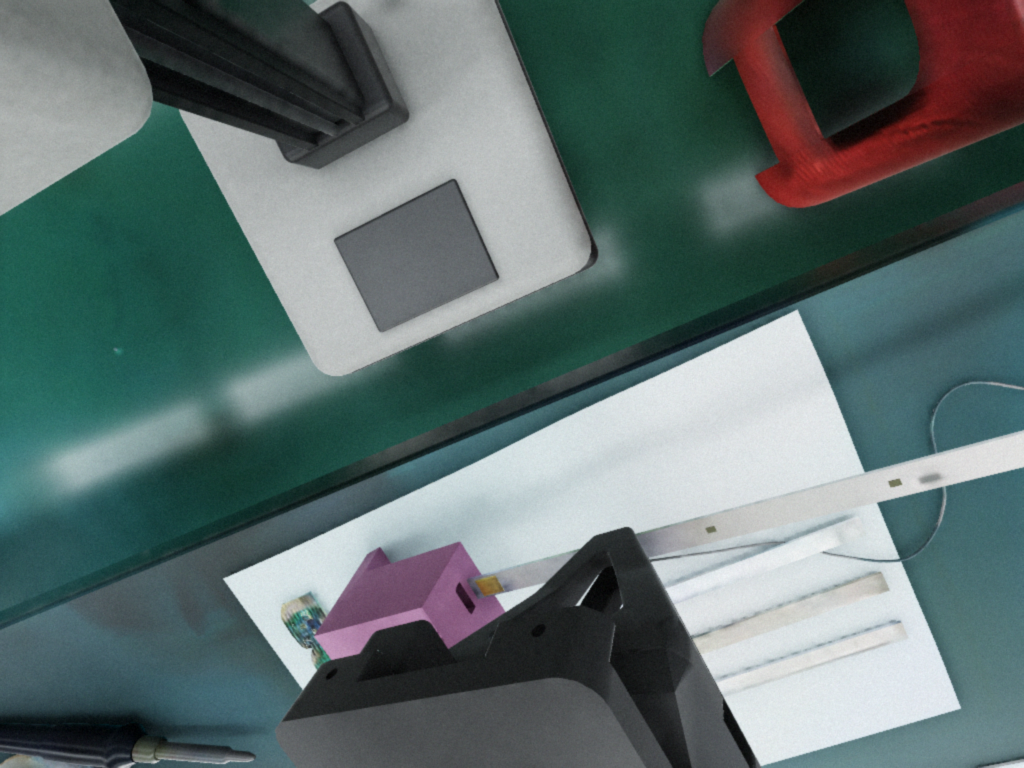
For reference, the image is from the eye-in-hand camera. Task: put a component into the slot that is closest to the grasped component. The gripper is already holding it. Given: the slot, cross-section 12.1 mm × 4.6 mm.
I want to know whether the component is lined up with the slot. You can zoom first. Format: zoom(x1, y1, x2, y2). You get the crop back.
zoom(430, 550, 540, 660)
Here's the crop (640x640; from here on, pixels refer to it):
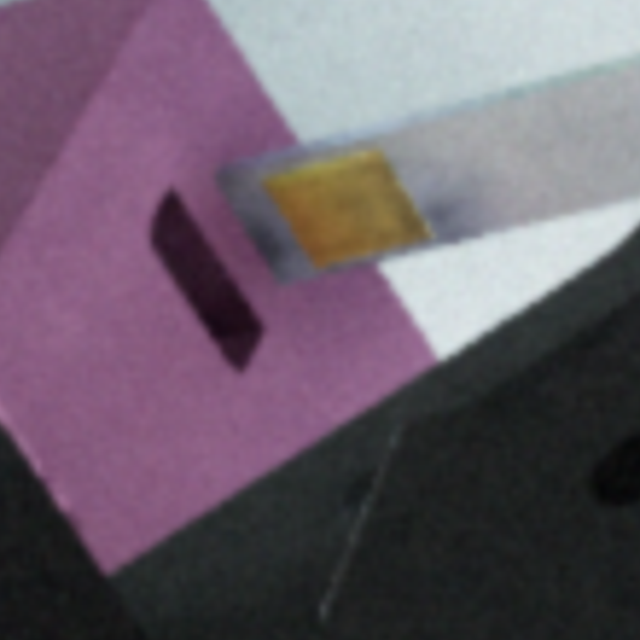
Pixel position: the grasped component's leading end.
(250, 225)
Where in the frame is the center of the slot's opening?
(205, 282)
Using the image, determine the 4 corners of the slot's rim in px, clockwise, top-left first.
(170, 184), (265, 328), (240, 381), (143, 235)
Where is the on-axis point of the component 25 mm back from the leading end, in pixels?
(566, 145)
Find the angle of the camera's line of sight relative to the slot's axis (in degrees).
53 deg
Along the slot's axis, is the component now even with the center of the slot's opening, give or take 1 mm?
Yes
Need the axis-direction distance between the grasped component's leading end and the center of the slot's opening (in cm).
0.05 cm
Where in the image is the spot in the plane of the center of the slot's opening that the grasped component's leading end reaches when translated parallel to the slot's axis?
(244, 227)
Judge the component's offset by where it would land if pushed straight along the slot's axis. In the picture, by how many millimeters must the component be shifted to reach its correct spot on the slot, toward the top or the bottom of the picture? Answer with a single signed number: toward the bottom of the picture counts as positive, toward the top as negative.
+2.7 mm
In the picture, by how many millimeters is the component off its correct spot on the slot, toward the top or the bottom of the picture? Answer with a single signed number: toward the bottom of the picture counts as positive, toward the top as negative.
-2.7 mm
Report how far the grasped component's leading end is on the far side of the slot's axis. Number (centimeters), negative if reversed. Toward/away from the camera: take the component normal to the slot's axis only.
0.54
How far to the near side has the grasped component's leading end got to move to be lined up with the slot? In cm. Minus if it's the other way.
0.54
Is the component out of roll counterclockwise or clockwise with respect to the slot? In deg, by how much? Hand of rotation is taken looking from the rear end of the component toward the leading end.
Clockwise, 1 deg
